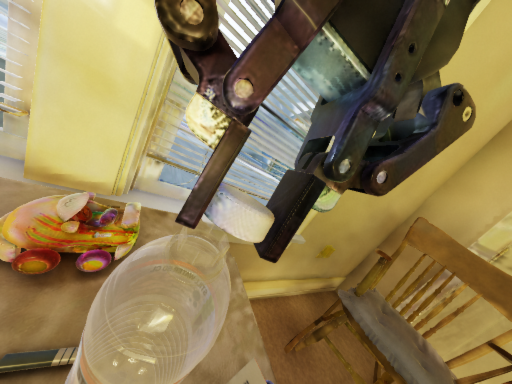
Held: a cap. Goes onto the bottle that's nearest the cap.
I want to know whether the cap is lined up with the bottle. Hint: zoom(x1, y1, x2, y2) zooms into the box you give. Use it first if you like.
zoom(140, 180, 290, 330)
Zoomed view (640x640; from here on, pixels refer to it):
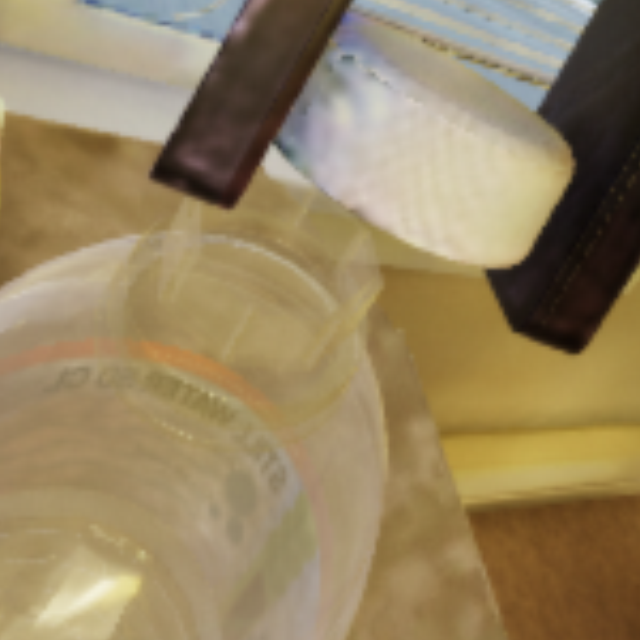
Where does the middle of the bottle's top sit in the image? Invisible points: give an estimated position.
[289, 239]
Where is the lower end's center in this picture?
[397, 173]
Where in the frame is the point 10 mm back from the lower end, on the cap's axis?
[449, 86]
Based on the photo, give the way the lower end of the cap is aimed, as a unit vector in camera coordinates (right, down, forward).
[-0.51, 0.86, 0.08]
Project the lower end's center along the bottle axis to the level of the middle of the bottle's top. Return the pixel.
[319, 298]
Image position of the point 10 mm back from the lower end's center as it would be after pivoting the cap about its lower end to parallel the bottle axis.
[449, 92]
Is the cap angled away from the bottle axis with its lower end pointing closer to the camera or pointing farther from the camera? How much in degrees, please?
closer, 11 degrees
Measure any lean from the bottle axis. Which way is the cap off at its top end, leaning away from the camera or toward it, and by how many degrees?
Away from the camera, 11°
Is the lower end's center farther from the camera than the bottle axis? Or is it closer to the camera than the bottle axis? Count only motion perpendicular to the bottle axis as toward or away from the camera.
closer
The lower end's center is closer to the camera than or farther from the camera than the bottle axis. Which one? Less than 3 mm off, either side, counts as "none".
closer
